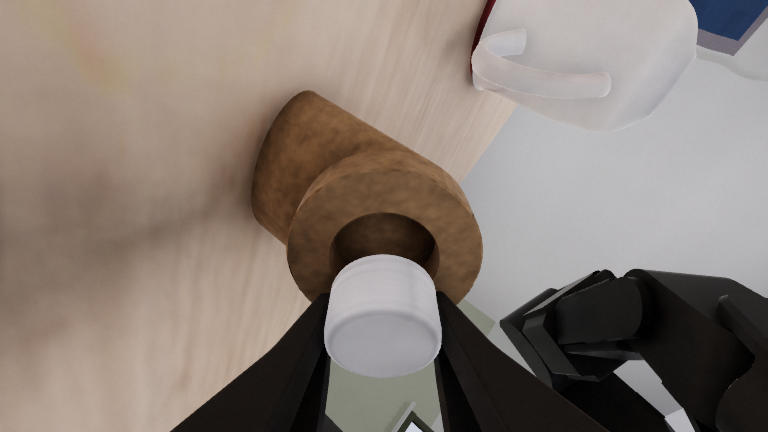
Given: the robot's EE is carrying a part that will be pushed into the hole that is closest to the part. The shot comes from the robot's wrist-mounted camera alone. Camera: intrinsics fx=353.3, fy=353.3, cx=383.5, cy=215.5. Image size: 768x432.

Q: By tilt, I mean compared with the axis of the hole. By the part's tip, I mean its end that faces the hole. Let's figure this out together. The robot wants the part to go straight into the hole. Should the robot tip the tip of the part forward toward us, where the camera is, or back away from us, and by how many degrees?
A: Back away from us, 6 degrees.

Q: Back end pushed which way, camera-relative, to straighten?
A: Toward the camera.

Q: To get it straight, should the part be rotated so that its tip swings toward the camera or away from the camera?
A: Away from the camera

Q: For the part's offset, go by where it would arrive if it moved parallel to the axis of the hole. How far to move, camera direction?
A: 9 mm toward the camera.

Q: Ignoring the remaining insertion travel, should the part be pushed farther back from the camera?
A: No.
